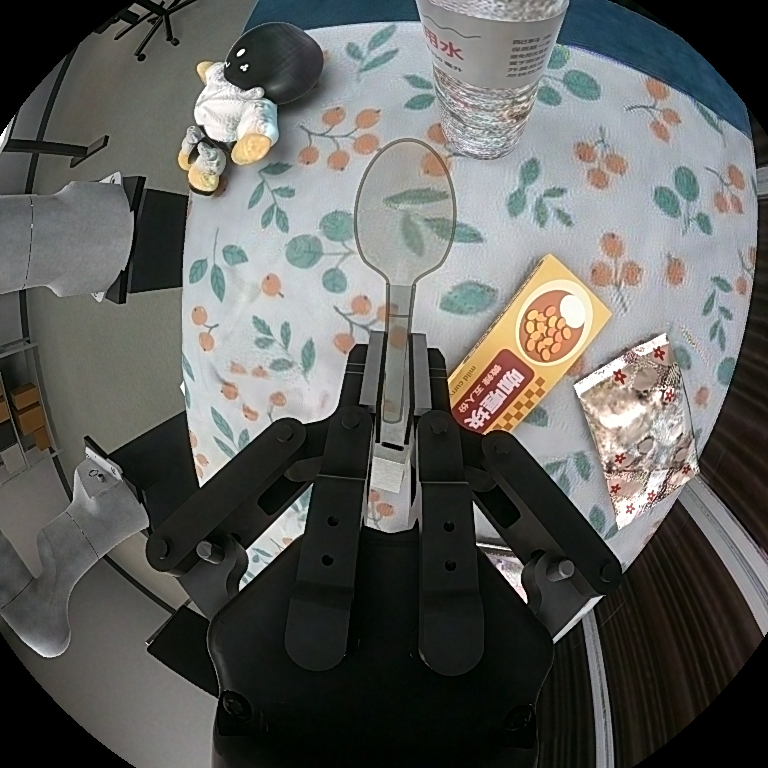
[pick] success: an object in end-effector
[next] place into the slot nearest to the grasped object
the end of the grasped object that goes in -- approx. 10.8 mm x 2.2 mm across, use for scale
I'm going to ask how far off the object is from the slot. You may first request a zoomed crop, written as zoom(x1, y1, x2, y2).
zoom(320, 370, 430, 480)
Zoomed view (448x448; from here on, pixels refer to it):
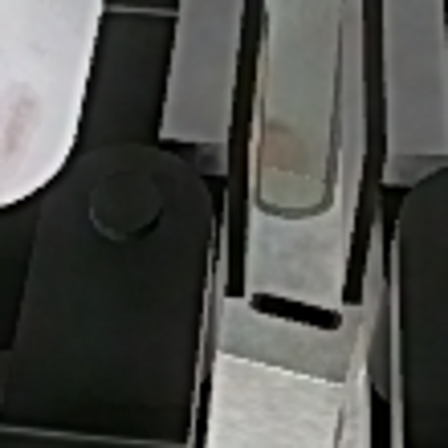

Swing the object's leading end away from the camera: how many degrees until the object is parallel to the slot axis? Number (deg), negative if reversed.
-1

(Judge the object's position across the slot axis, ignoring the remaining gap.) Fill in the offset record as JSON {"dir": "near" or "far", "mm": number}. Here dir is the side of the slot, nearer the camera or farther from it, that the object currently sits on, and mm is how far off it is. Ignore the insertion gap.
{"dir": "near", "mm": 2}

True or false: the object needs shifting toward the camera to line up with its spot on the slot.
False

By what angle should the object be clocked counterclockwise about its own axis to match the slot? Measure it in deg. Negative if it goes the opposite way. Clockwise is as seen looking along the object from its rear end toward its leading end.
-13

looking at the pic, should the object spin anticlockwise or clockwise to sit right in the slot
clockwise
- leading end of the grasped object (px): (290, 216)
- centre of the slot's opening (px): (295, 311)
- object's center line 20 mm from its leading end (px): (297, 128)
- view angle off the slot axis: 28°
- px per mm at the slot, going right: 6.7
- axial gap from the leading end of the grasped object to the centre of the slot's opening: 29 mm
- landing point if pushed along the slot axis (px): (280, 321)
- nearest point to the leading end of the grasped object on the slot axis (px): (307, 205)
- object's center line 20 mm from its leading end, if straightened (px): (298, 124)
